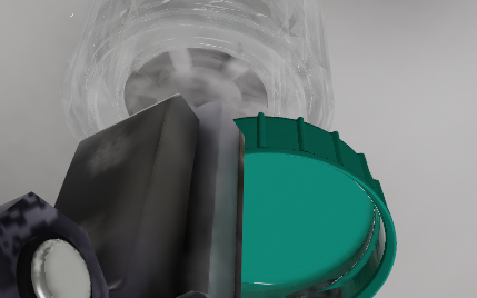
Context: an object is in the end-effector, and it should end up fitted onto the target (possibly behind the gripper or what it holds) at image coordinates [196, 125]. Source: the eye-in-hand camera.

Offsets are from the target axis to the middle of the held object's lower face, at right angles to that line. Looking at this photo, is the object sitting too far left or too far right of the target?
It's sitting too far right.
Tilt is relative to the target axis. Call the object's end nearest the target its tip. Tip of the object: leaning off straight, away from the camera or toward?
Away
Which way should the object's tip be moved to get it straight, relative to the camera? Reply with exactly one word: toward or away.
toward
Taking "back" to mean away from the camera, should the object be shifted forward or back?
forward
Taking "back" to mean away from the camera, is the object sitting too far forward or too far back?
too far back
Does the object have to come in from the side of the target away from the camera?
Yes
